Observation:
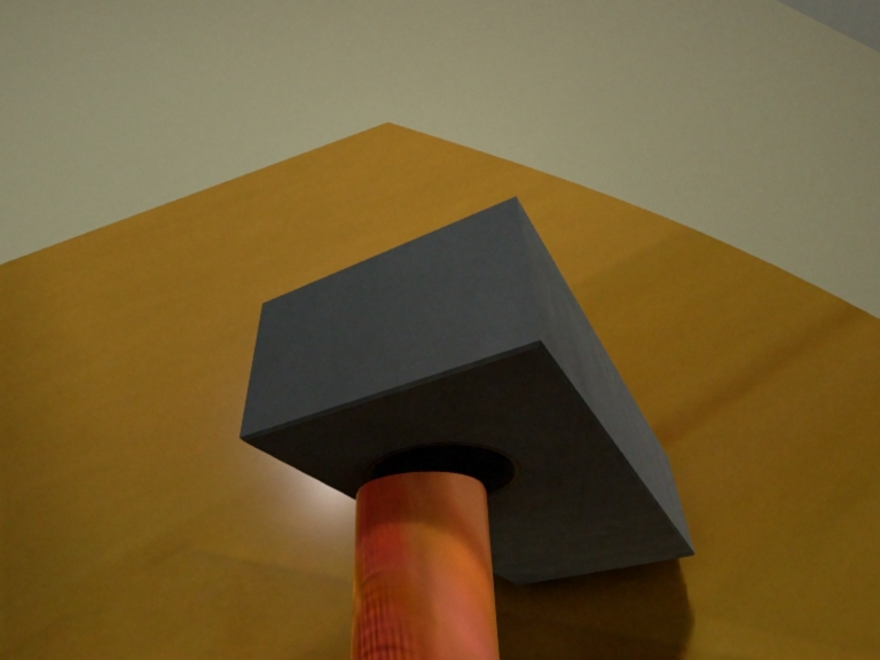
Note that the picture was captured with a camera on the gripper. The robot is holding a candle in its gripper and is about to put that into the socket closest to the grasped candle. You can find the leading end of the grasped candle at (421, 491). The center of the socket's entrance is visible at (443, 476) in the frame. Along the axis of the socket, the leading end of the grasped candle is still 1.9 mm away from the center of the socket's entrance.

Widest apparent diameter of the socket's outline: 145 px
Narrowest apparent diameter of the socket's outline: 57 px
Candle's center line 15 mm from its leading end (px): (423, 570)
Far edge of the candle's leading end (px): (422, 509)
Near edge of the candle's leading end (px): (419, 471)
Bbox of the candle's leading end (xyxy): [356, 470, 485, 509]
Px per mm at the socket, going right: 5.0
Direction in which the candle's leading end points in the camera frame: [-0.05, -0.85, 0.52]
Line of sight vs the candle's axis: 73.6 degrees
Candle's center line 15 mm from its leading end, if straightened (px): (422, 569)
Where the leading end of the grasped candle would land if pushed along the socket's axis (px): (420, 482)
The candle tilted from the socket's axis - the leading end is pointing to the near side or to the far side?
Near side
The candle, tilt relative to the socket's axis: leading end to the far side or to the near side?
Near side
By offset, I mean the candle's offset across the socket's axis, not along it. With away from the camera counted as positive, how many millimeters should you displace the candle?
-2.7 mm
